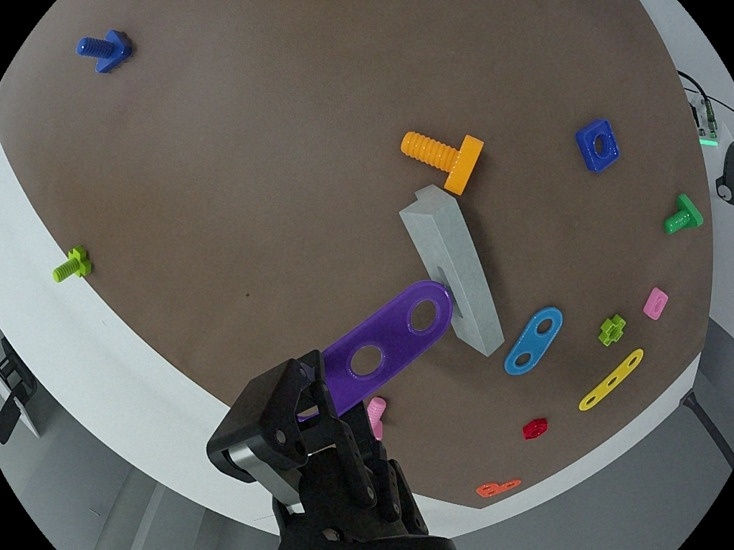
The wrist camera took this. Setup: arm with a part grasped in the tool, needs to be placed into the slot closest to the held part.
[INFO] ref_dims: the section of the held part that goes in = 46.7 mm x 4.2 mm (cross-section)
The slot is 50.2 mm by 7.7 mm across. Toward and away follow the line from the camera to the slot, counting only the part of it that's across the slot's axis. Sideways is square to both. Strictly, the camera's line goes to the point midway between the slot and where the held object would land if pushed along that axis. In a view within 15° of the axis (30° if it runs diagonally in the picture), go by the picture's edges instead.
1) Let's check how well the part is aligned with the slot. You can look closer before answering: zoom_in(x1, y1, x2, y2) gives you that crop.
zoom_in(310, 230, 540, 460)
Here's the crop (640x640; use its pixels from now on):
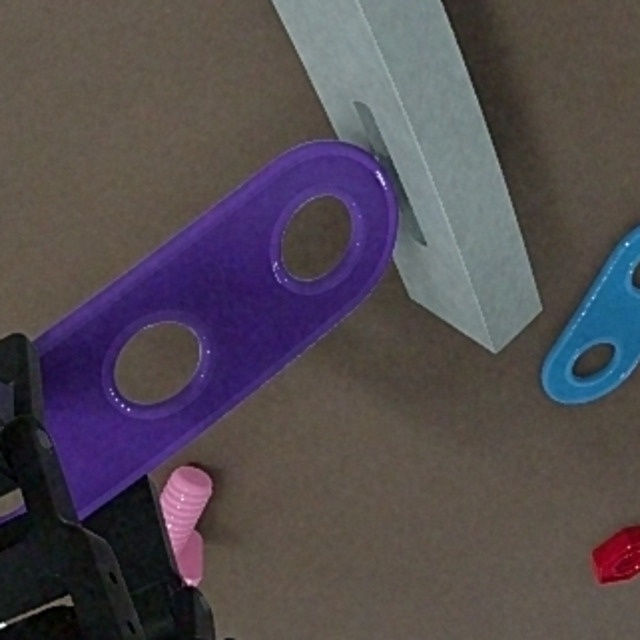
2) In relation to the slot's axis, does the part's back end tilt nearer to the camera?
Yes
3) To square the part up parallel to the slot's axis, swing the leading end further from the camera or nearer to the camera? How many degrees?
2° nearer
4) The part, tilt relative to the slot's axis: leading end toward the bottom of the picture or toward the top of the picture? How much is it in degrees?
1° up
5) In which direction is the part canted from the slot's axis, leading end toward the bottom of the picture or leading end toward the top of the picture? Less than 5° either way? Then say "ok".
ok
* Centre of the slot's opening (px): (392, 177)
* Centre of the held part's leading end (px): (389, 179)
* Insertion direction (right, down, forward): [0.81, -0.56, 0.17]
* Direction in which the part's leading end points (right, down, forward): [0.79, -0.57, 0.22]
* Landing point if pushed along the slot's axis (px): (391, 177)
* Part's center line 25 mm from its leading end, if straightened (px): (318, 235)
